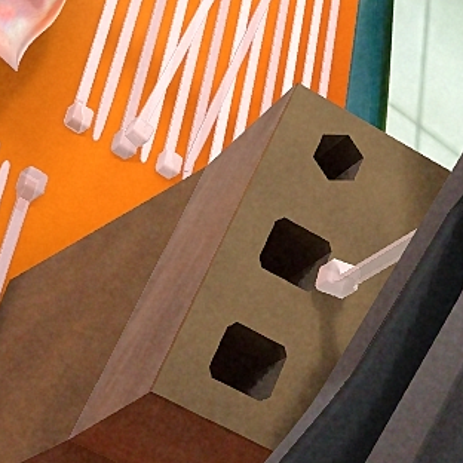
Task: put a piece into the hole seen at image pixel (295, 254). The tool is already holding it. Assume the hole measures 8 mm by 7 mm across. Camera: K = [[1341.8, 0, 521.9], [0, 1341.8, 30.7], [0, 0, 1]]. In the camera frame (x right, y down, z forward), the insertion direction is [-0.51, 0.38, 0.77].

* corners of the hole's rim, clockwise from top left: (278, 214), (334, 244), (313, 295), (255, 264)
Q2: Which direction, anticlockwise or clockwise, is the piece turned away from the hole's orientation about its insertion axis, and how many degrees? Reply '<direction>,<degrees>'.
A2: anticlockwise,8
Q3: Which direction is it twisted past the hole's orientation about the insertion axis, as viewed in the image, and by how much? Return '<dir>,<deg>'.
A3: counterclockwise,8
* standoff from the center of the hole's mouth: 1.0 mm
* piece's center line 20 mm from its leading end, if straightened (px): (404, 239)
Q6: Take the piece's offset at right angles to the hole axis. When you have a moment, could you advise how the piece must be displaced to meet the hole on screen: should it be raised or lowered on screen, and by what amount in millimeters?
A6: Raised, 3.2 mm
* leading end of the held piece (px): (330, 283)
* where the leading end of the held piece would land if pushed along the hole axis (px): (327, 285)
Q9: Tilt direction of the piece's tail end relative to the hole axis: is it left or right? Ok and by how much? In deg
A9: left, 1°
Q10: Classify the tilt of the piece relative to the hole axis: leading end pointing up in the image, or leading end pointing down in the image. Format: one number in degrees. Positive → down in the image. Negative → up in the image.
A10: 0
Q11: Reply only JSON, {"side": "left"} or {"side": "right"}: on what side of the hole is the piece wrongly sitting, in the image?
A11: {"side": "right"}
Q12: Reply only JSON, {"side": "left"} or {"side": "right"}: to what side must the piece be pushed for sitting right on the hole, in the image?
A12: {"side": "left"}
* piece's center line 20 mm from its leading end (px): (402, 239)
